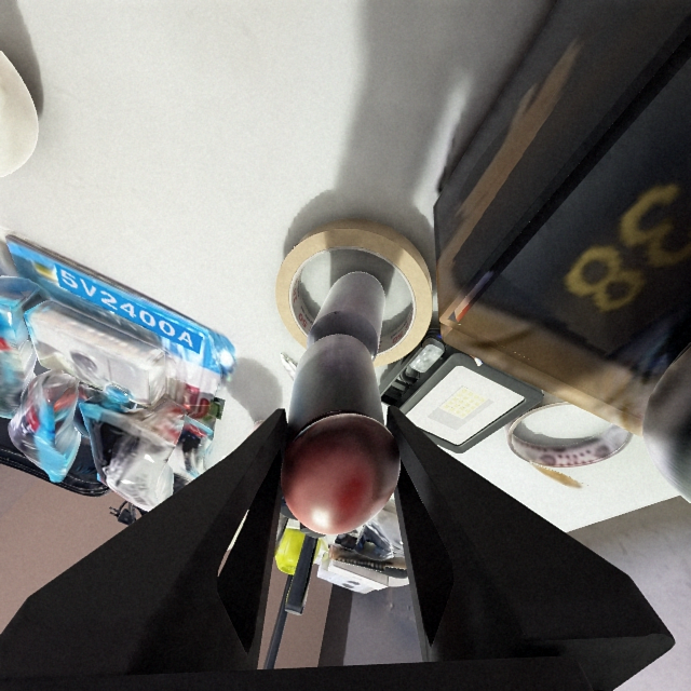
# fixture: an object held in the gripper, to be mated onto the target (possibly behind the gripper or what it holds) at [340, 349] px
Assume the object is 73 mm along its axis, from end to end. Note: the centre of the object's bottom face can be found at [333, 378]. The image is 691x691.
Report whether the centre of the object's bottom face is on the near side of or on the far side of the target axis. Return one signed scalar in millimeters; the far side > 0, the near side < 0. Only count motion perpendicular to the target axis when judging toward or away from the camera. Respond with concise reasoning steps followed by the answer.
Leading end at [333, 378], target at [340, 349]
Gap along the axis ≈ 17.4 mm
Pushed straight on, it lands at [340, 357]
Its miss has a component of 7.1 px to the far side
Scale that way ≈ 1.36 px/mm
Offset = 7.1 / 1.36 = 5.2 mm
Final answer: 5.2
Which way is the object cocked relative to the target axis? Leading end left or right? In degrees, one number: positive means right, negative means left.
-9
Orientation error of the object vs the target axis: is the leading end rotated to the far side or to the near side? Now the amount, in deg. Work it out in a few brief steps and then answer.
If it were straight, the object would be seen about 47° from end-on
It's seen about 28° from end-on
Its tail end leans 47 - 28 = 19° to the near side, so its leading end points to the far side
Final answer: 19° to the far side
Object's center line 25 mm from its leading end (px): [334, 406]
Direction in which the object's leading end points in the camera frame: [-0.05, -0.37, 0.93]
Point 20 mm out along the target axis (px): [332, 374]
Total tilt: 21°
